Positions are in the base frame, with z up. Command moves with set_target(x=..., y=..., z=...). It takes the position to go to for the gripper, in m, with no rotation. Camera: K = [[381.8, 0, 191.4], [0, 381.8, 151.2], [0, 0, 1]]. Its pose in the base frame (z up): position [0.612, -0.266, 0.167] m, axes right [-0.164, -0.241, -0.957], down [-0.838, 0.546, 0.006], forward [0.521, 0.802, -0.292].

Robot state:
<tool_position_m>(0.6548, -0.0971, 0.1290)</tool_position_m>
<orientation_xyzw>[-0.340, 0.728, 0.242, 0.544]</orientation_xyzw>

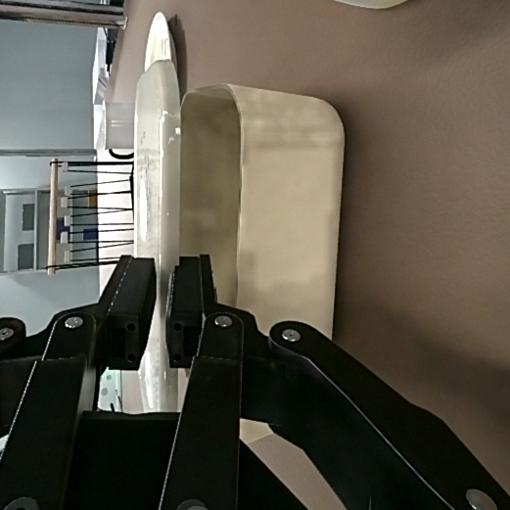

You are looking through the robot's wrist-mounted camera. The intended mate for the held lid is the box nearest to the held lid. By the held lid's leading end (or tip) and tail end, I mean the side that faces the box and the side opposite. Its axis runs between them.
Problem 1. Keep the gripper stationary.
set_target(x=0.6548, y=-0.0971, z=0.1290)
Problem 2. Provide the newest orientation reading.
[-0.340, 0.728, 0.242, 0.544]
